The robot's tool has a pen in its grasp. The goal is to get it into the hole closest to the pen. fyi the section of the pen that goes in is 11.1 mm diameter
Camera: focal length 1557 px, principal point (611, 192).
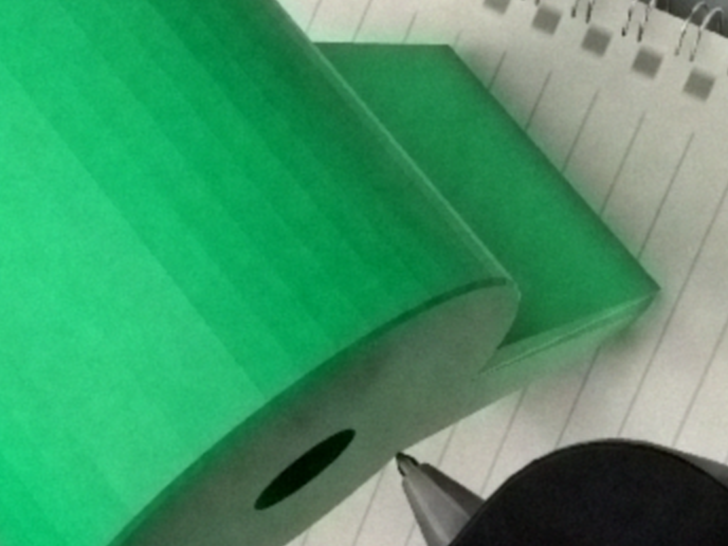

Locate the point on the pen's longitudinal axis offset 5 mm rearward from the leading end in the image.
(427, 489)
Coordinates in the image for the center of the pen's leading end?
(397, 454)
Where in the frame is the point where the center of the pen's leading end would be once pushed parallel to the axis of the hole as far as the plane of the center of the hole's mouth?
(369, 418)
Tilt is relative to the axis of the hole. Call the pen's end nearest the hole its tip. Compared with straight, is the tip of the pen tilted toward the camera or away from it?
The tip is tilted 15° away from the camera.
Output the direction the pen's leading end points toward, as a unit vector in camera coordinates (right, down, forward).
[-0.65, -0.62, 0.44]
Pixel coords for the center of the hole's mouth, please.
(305, 469)
